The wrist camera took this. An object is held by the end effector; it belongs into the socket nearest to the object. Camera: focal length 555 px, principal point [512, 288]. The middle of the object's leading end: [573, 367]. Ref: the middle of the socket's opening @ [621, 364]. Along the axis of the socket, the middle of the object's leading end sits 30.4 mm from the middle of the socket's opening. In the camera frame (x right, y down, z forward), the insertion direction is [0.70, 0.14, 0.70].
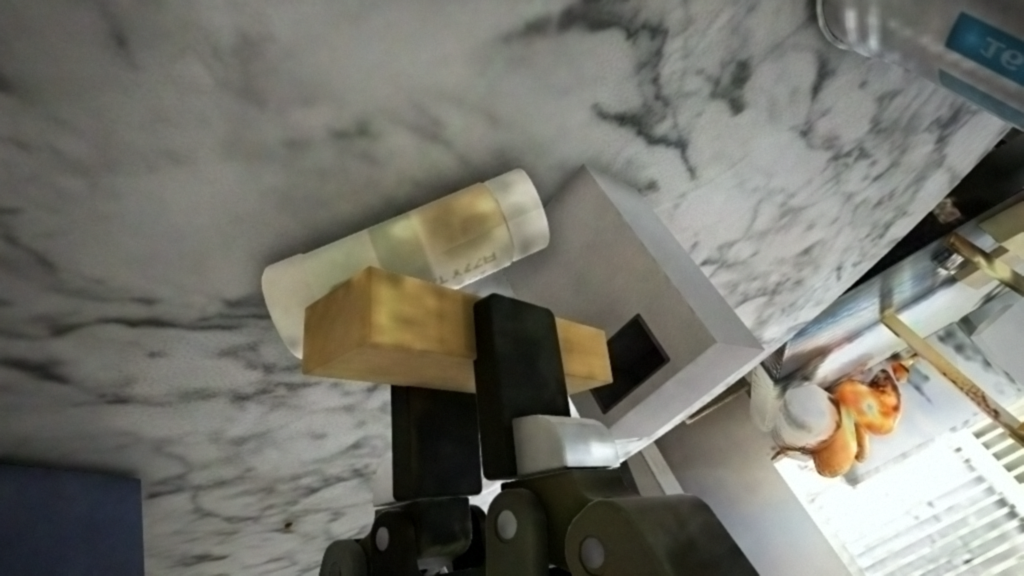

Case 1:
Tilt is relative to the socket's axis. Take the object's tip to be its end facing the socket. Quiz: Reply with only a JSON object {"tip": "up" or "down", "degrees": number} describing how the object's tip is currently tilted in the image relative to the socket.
{"tip": "down", "degrees": 4.6}

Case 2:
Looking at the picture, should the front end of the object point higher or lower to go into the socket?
higher

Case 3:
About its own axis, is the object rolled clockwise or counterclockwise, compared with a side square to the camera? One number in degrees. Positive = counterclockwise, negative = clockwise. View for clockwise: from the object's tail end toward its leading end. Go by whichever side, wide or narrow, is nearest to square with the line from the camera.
+22.6

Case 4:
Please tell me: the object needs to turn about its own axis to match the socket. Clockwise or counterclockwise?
counterclockwise

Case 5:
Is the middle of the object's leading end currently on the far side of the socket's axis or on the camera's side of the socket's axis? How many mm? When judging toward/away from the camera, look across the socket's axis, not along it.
camera's side, 4.3 mm

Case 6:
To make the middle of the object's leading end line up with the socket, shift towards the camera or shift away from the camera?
away

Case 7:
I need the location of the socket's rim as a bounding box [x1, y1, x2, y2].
[581, 317, 665, 410]

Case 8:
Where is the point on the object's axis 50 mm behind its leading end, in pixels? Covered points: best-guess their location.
[433, 341]

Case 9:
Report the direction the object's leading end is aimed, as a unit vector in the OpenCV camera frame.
[0.70, 0.21, 0.68]

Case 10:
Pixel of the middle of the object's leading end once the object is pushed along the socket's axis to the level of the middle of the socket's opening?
[632, 370]

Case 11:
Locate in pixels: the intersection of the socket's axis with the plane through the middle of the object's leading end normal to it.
[562, 360]
